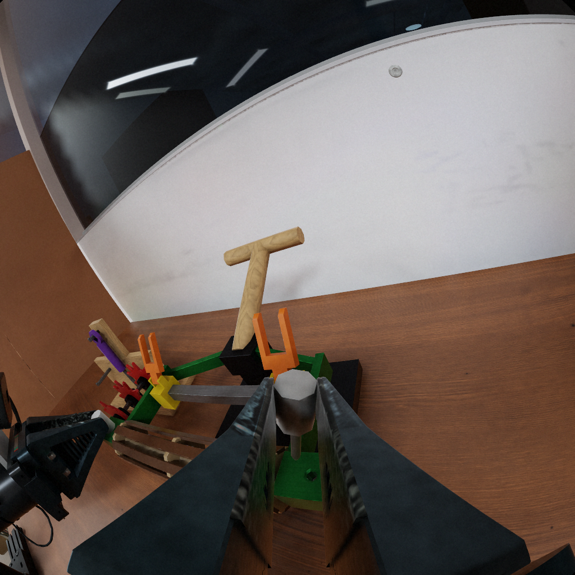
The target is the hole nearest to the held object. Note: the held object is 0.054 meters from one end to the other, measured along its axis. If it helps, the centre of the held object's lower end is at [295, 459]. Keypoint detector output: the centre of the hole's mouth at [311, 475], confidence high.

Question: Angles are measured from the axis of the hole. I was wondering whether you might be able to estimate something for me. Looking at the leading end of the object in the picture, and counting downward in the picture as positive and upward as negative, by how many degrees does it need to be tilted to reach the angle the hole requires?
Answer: -2°

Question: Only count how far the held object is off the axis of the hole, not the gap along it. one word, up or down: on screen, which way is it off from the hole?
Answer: up

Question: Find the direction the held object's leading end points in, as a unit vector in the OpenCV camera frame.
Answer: [0.02, 0.89, 0.45]

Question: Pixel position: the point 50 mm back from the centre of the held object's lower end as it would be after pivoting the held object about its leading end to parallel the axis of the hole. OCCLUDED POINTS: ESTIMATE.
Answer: [241, 400]

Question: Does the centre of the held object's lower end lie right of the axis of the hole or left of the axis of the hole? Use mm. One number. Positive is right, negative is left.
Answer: 0

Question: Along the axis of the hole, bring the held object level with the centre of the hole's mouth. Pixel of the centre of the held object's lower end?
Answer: [310, 472]

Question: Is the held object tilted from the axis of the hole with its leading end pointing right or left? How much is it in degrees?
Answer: left, 23°

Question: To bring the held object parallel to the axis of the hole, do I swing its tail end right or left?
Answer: left

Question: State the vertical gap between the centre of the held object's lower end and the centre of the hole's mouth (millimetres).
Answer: 19 mm

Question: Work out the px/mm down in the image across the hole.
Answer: 1.7
